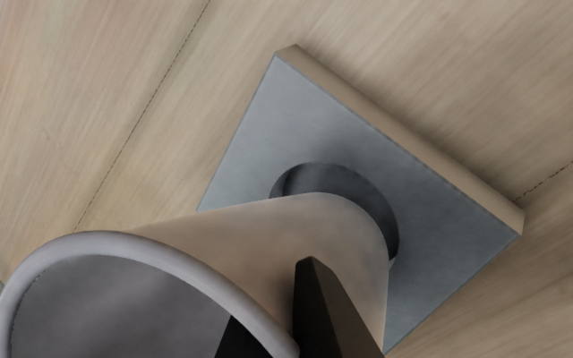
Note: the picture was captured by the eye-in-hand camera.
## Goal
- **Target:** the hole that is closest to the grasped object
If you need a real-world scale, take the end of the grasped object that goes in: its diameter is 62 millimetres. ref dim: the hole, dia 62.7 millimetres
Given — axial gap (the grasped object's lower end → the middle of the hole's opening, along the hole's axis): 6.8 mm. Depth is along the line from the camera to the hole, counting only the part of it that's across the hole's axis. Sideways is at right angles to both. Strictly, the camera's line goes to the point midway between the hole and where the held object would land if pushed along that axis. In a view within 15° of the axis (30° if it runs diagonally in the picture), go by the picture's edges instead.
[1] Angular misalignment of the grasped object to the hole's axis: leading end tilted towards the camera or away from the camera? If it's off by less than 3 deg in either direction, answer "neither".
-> away
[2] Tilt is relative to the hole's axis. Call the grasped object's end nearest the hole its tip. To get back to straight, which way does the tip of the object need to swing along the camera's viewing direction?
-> Toward the camera
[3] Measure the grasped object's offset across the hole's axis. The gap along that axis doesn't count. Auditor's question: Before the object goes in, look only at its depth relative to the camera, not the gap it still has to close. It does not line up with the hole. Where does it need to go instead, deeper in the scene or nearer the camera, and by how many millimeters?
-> Nearer the camera, 6 mm
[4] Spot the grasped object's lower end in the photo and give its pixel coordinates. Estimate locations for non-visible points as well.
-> (326, 252)
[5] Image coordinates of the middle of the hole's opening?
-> (329, 227)
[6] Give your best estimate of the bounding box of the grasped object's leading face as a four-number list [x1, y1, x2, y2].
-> [269, 191, 389, 311]
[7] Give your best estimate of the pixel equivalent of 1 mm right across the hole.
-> 2.3
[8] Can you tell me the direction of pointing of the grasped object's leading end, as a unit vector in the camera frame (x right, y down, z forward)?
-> [0.42, -0.25, 0.87]
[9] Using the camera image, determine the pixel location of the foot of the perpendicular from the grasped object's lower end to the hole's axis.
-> (322, 234)
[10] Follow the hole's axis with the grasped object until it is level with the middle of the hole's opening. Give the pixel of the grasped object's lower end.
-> (332, 245)
